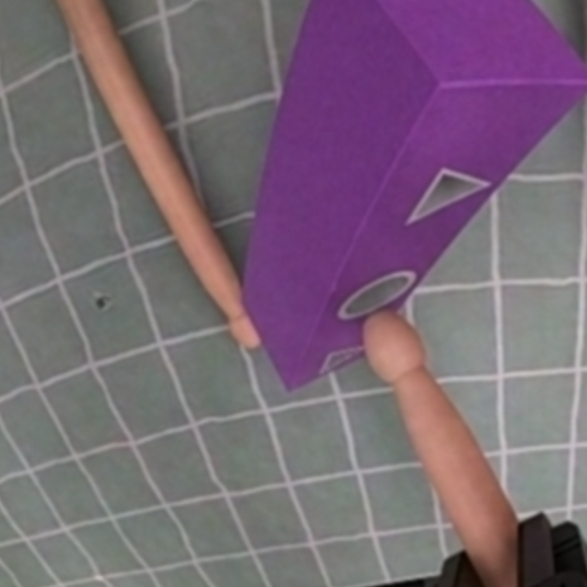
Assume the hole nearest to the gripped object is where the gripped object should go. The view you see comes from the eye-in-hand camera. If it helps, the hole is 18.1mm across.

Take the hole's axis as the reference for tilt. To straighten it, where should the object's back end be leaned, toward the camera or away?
It should be leaned away from the camera.
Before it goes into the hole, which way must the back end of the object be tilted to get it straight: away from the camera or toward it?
The back end must be tilted 5° away from the camera.
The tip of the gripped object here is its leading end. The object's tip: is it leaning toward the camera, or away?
away
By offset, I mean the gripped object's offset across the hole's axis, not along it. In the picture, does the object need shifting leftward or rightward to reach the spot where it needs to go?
It needs shifting rightward.
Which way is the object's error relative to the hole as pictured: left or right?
Left
